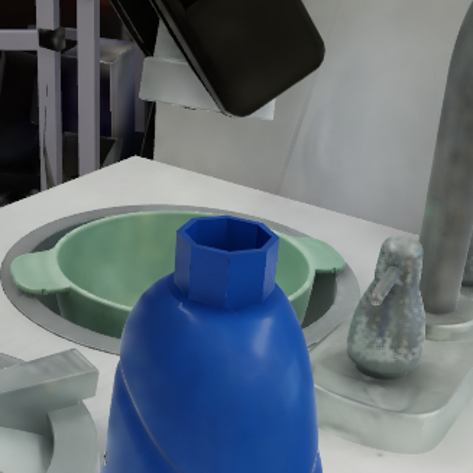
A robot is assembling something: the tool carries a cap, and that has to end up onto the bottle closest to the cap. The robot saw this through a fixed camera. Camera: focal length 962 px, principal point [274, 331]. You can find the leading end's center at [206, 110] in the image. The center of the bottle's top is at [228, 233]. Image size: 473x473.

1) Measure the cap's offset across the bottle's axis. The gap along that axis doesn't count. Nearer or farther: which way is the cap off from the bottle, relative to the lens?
Farther

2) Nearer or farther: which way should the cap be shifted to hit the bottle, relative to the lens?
Nearer

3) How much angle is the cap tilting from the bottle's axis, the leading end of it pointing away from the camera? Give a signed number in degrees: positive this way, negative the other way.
-16

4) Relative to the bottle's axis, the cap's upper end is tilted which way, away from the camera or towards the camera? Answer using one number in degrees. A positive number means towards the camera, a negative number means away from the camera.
-16

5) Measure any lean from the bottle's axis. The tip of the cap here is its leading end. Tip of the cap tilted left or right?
Left

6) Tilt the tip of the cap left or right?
Right

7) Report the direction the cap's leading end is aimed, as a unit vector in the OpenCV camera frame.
[-0.15, 0.97, 0.21]

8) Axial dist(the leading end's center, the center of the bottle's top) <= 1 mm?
No

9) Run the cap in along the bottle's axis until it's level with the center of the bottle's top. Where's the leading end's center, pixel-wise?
[199, 225]
